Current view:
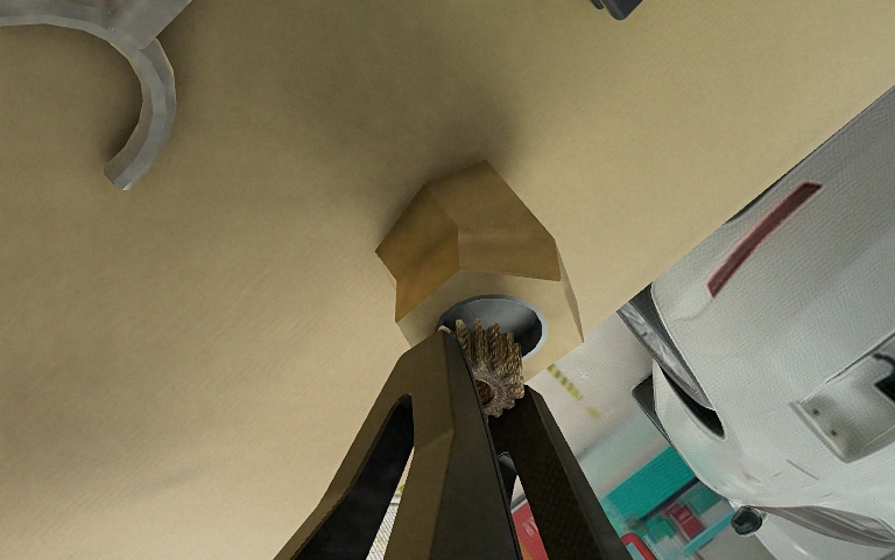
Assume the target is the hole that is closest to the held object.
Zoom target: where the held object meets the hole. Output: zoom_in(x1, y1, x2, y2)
zoom_in(340, 220, 600, 480)
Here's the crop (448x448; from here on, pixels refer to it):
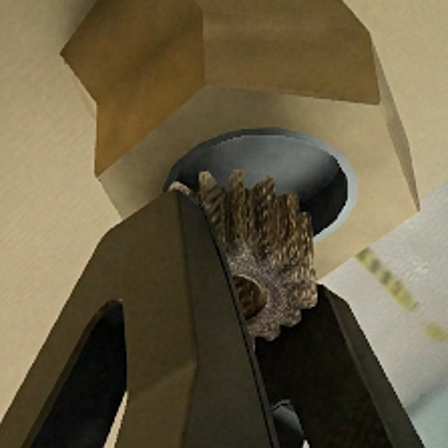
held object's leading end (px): (226, 232)
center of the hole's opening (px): (260, 195)
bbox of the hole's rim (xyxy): [171, 134, 347, 250]
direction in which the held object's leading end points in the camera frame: [0.00, -0.64, 0.76]
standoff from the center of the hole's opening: 2.8 mm
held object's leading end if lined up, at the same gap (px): (261, 212)
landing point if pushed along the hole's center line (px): (226, 214)

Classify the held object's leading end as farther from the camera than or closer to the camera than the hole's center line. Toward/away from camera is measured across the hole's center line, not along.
farther

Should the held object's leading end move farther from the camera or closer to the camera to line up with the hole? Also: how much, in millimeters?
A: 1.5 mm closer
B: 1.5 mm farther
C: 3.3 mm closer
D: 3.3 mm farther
C

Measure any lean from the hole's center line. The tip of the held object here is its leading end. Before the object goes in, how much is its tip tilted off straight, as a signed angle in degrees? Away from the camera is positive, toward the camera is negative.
+5°

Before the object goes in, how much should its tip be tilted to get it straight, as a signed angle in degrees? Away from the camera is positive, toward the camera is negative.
-5°
